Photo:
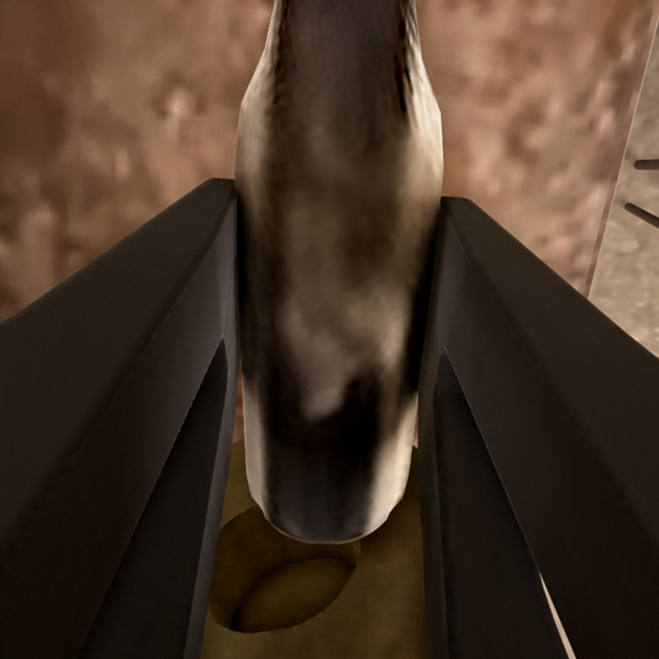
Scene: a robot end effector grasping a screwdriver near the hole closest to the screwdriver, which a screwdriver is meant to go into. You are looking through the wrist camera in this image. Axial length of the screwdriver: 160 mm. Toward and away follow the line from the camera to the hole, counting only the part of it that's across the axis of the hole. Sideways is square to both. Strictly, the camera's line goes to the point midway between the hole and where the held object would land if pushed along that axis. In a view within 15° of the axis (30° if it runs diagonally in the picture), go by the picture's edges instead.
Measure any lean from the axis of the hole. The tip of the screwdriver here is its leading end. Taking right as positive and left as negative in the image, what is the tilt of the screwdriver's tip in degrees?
-14°
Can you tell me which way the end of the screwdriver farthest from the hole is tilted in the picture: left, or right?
Right
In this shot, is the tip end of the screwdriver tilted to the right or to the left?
It's tilted to the left.
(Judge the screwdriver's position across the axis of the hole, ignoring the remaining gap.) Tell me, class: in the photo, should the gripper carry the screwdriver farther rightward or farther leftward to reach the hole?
It should carry it farther leftward.
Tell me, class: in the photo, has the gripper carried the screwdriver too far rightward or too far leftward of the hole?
It has carried it too far rightward.
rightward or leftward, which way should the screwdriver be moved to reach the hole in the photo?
leftward
